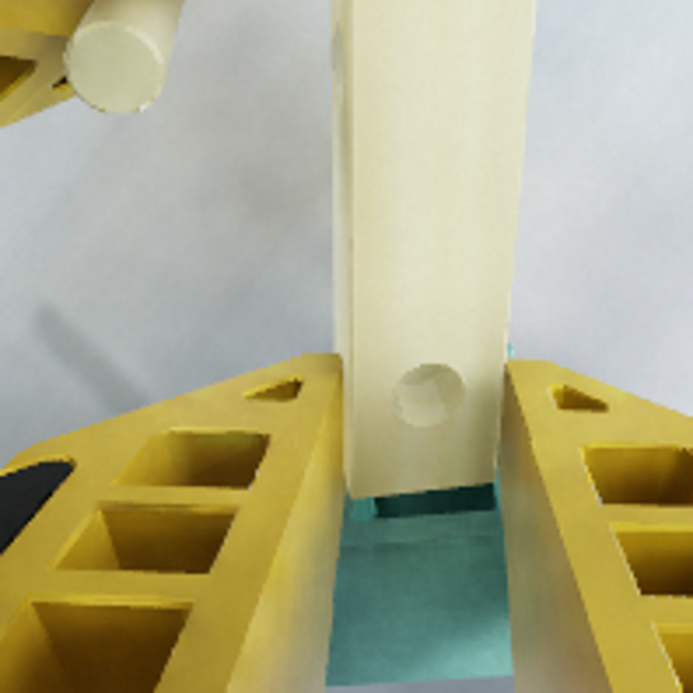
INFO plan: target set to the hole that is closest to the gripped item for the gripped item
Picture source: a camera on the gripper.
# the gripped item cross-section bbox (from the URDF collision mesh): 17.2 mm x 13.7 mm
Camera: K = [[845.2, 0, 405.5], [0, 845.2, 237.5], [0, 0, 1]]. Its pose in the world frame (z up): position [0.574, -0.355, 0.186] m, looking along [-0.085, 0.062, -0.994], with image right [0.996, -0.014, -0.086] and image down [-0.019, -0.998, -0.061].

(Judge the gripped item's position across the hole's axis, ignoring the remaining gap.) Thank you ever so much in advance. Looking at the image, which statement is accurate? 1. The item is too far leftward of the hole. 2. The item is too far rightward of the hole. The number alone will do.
1
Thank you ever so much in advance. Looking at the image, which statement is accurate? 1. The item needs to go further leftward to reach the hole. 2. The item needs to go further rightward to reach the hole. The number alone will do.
2
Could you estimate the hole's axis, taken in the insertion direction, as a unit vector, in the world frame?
[0.08, -0.86, -0.50]
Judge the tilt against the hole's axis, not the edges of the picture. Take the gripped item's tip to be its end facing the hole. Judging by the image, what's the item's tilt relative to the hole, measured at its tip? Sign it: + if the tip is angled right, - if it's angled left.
-9.1°
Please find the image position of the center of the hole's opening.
[423, 473]
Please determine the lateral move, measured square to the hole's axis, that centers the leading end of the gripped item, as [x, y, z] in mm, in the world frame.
[-0.3, 4.4, -7.6]
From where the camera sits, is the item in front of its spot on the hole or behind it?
in front
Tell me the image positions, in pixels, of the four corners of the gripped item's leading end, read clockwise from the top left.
[335, 428], [465, 414], [496, 484], [349, 502]
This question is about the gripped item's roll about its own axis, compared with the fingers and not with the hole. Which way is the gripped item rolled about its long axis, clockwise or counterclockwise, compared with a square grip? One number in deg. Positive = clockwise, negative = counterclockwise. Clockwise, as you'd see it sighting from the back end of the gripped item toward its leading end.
-12.8
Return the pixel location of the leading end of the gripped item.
[412, 455]
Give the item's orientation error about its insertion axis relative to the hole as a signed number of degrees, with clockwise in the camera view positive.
-12.9°
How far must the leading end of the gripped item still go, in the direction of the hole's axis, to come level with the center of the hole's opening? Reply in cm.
1.09 cm
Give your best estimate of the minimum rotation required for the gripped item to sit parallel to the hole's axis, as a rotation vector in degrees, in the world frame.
[2, -4, 8]
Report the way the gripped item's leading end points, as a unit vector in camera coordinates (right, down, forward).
[-0.02, 0.91, 0.41]
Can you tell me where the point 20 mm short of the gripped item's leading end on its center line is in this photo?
[417, 312]
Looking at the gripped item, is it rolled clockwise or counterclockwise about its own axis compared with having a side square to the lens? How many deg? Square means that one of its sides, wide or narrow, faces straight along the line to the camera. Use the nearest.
12.9° counterclockwise
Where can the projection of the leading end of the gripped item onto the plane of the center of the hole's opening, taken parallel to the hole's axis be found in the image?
[423, 521]
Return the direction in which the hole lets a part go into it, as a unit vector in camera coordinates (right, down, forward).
[0.13, 0.89, 0.44]
